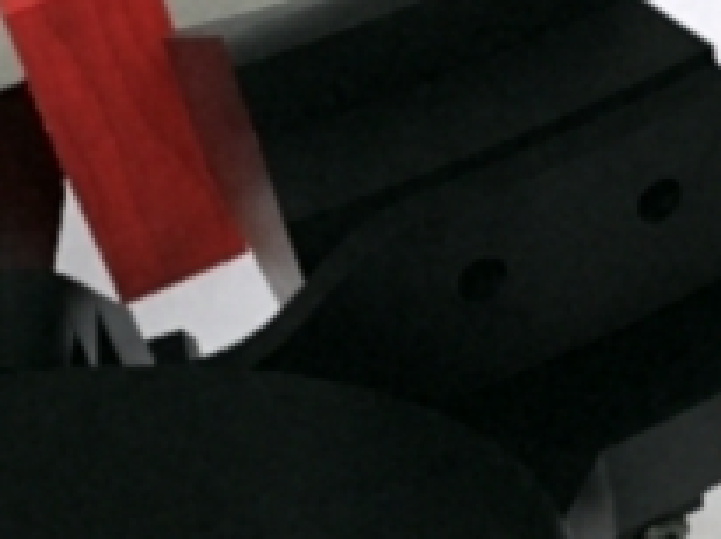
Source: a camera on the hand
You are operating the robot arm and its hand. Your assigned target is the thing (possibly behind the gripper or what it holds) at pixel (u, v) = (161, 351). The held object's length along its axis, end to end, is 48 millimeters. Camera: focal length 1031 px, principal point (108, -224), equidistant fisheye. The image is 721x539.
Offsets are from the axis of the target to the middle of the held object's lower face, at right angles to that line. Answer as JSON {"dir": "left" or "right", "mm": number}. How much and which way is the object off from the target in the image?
{"dir": "right", "mm": 6.4}
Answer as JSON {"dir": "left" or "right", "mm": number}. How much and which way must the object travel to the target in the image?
{"dir": "left", "mm": 6.4}
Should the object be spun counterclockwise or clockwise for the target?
Clockwise
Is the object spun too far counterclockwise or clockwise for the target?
Counterclockwise
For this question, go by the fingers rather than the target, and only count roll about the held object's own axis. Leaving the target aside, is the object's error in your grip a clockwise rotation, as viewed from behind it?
No
